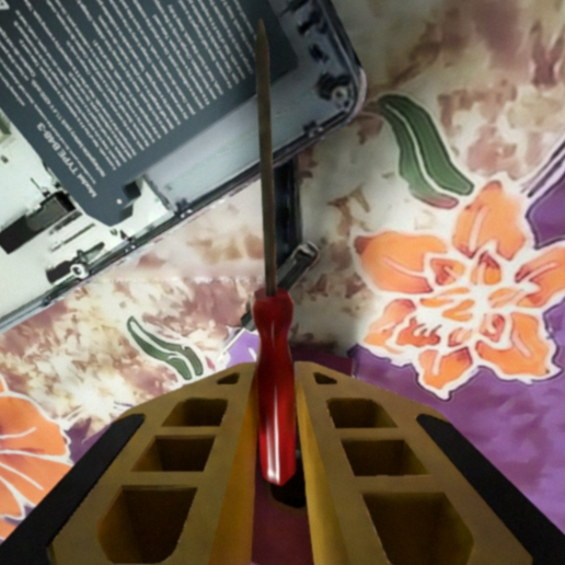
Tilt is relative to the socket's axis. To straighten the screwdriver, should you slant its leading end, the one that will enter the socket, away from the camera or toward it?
away

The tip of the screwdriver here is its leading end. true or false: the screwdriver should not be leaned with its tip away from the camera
false

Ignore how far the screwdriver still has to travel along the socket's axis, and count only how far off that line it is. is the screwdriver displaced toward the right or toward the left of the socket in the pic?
toward the left

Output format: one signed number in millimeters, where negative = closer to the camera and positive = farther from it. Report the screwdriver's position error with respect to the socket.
-3.1
